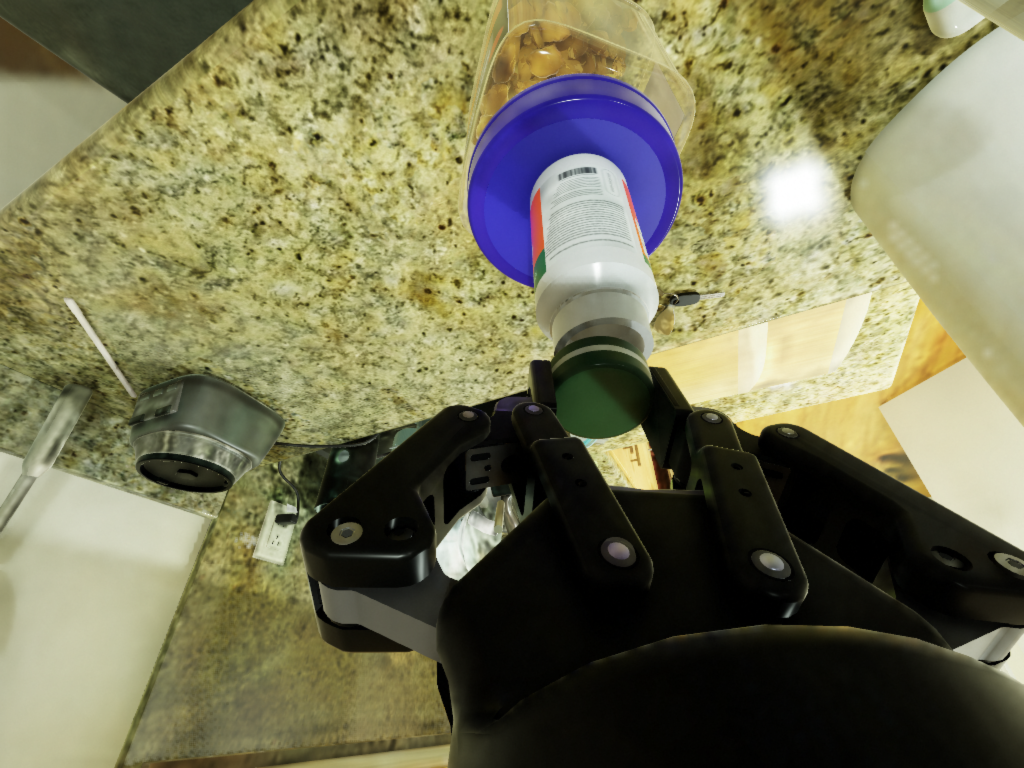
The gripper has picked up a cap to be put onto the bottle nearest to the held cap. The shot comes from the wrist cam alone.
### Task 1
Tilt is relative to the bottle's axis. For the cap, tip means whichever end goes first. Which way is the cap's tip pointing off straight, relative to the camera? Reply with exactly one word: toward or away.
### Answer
away
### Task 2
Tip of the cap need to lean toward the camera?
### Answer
Yes
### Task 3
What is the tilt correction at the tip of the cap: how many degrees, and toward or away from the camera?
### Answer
13° toward the camera
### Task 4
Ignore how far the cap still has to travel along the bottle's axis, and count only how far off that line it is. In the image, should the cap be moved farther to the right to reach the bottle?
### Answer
Yes
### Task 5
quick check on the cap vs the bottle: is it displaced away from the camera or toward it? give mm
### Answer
away from the camera, 2.9 mm
